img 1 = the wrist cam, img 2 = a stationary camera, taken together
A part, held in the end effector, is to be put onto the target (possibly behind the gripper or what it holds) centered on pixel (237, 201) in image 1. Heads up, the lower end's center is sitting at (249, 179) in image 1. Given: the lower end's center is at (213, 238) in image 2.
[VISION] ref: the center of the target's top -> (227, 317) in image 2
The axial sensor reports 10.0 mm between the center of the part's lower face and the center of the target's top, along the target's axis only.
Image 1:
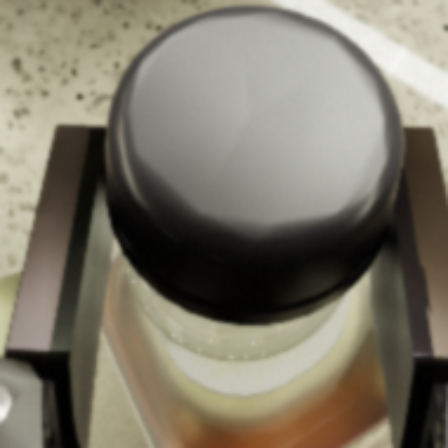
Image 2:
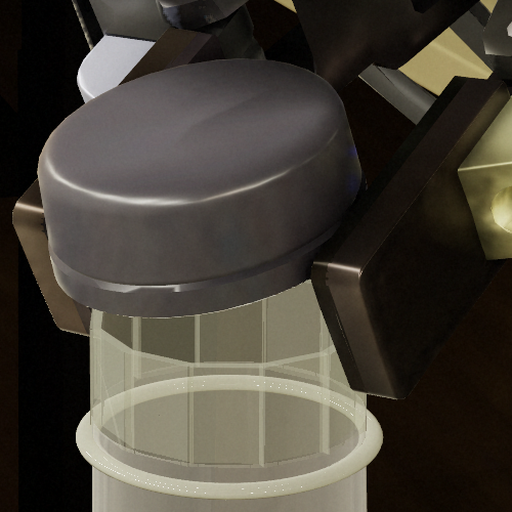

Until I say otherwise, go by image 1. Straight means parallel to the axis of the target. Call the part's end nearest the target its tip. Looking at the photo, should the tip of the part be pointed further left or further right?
It should be pointed further right.
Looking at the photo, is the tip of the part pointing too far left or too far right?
It's pointing too far left.
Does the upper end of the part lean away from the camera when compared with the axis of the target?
yes
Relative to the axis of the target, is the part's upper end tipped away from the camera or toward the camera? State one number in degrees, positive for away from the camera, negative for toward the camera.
+11
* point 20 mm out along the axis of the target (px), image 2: (228, 164)
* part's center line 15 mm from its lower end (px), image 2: (189, 130)
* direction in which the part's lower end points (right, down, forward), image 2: [0.21, 0.88, 0.43]
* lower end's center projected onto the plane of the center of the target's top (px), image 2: (213, 313)
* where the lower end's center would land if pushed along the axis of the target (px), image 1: (252, 201)
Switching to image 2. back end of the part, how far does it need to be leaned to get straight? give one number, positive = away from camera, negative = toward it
+7°
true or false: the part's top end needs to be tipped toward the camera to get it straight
false
